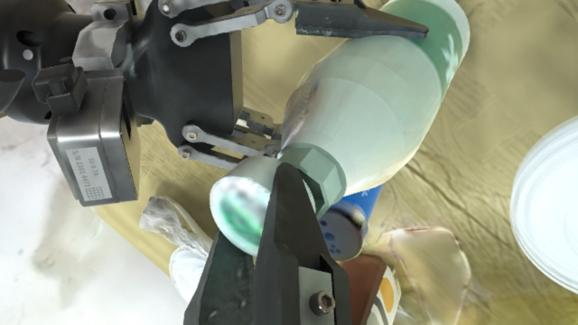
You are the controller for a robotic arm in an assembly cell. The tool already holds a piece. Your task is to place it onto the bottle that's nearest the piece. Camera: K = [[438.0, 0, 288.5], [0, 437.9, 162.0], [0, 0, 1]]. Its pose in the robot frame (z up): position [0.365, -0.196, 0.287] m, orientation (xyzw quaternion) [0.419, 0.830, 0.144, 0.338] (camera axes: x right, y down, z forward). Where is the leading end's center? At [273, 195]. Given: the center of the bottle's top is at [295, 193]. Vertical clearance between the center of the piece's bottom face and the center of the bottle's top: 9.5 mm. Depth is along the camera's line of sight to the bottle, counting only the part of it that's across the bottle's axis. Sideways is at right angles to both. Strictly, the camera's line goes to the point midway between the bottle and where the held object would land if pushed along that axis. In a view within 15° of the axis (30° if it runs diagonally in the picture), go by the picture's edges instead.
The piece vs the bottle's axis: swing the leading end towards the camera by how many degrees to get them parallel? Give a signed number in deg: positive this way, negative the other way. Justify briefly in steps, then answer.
If it were straight, the piece would be seen about 48° from end-on
It's seen about 47° from end-on
Its back end leans 48 - 47 = 1° towards the camera, so its leading end points away from the camera
Answer: 1
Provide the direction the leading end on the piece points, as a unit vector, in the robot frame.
[0.01, 0.05, -1.00]
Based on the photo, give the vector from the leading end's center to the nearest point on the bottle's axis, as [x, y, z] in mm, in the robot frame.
[3.0, 5.4, 0.0]
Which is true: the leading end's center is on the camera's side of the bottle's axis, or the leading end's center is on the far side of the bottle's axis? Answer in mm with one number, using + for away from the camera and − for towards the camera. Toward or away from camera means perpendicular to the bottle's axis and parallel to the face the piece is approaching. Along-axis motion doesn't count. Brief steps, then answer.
Leading end at [273, 195], bottle at [295, 193]
Gap along the axis ≈ 9.5 mm
Pushed straight on, it lands at [286, 179]
Its miss has a component of 6.0 px towards the camera
Scale that way ≈ 2.06 px/mm
Offset = 6.0 / 2.06 = 2.9 mm
Answer: -2.9
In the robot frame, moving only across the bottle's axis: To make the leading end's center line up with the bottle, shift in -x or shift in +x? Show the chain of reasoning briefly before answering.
Move right ≈ 5.4 mm, along [0.01, 1.00, 0.00]
Move away from the camera ≈ 2.9 mm, along [1.00, -0.01, 0.00]
x: 5.4 × 0.01 + 2.9 × 1.0 = 3.0 mm
Answer: +x
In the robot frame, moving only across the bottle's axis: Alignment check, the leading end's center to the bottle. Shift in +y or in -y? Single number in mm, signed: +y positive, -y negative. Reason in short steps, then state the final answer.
Move right ≈ 5.4 mm, along [0.01, 1.00, 0.00]
Move away from the camera ≈ 2.9 mm, along [1.00, -0.01, 0.00]
y: 5.4 × 1.0 + 2.9 × -0.01 = 5.4 mm
Answer: 5.4
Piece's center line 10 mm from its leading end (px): [257, 213]
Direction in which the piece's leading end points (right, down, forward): [0.48, -0.48, 0.73]
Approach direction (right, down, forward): [0.44, -0.52, 0.73]
